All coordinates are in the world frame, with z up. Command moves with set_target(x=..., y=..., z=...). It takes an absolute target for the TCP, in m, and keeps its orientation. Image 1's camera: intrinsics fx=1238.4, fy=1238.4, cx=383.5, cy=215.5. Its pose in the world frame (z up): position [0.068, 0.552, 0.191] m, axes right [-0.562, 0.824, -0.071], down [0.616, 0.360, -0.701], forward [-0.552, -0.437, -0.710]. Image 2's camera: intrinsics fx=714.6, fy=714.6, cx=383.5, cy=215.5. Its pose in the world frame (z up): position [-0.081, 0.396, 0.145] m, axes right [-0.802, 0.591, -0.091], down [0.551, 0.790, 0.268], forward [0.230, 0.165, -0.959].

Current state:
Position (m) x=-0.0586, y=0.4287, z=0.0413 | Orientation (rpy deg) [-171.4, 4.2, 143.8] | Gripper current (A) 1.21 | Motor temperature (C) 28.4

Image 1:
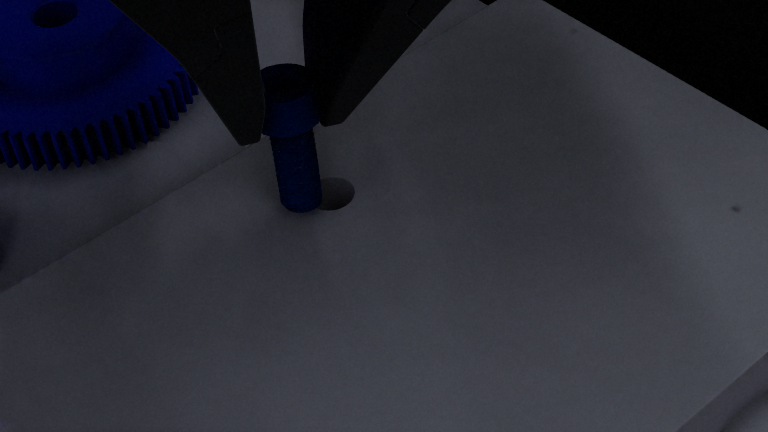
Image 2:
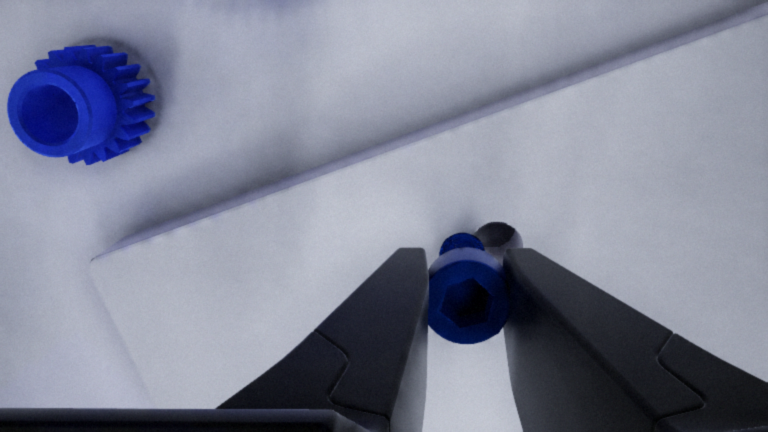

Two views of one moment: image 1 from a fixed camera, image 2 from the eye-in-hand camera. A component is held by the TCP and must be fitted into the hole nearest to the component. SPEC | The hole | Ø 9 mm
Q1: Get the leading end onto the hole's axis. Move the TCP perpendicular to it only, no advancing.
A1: set_target(x=-0.0642, y=0.4315, z=0.0413)
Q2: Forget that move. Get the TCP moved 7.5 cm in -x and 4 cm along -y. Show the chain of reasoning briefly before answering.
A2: Now at x=-0.0586, y=0.4287, z=0.0413
Move by x=-0.0750, y=-0.0400, z=0.0000
x: -0.0586 - 0.0750 = -0.1336
y: 0.4287 - 0.0400 = 0.3887
z: 0.0413 + 0.0000 = 0.0413
Answer: set_target(x=-0.1336, y=0.3887, z=0.0413)
